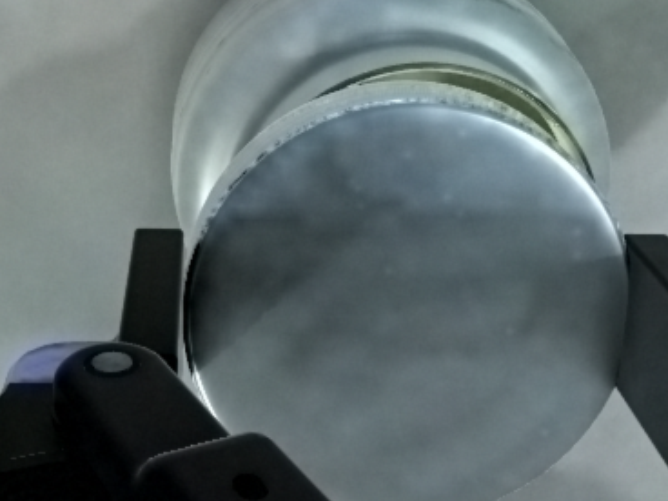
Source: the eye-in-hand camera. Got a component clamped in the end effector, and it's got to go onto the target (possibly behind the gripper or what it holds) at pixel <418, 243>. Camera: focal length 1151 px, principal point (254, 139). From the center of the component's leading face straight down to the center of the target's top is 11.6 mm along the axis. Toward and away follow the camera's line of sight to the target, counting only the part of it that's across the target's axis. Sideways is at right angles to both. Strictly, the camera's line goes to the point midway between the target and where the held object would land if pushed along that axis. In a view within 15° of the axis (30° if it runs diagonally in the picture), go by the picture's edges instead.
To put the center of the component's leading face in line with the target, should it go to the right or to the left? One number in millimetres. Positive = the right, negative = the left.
6

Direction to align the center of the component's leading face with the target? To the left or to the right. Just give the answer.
right

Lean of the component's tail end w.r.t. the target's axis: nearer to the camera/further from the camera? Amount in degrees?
nearer, 3.9°

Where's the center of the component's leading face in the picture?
(397, 288)

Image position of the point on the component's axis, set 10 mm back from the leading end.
(407, 314)

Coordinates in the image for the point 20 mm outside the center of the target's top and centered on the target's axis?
(443, 298)

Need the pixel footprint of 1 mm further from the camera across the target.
5.7

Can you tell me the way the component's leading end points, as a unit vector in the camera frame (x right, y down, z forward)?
[-0.02, -0.25, 0.97]

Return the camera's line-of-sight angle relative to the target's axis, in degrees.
25.3°

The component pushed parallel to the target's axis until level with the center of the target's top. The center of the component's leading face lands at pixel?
(385, 257)
